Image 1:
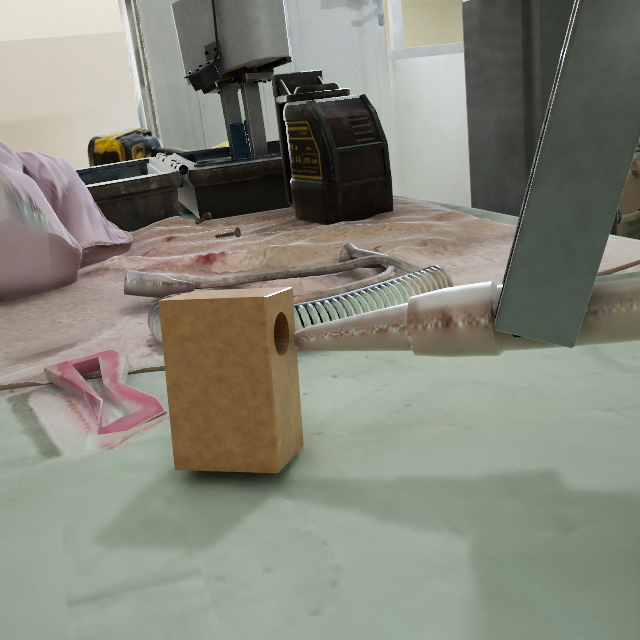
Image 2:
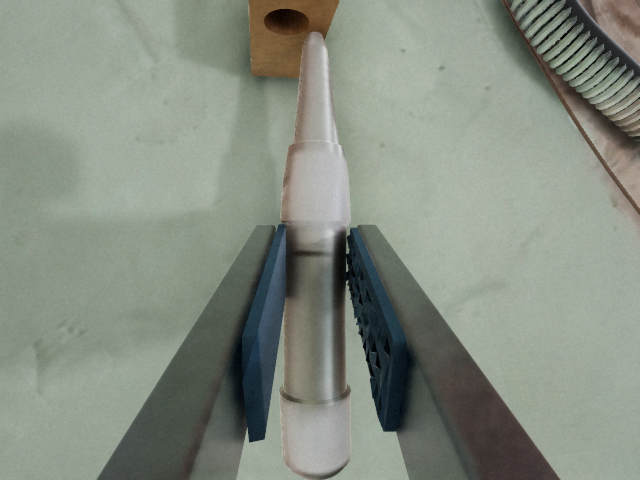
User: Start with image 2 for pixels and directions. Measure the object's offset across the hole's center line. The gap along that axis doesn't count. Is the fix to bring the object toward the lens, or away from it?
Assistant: Toward the lens, 5 mm.

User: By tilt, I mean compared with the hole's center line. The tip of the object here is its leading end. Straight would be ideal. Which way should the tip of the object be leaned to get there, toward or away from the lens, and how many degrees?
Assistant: Toward the lens, 6°

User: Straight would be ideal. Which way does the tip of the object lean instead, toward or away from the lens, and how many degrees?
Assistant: Away from the lens, 6°

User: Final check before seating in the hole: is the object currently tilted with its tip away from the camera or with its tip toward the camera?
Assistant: It is tilted with its tip 6° away from the camera.

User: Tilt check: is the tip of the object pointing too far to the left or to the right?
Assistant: right

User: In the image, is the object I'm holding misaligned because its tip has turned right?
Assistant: Yes

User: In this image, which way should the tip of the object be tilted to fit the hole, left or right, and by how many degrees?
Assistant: Left, 2 degrees

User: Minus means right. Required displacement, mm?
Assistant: 8 mm
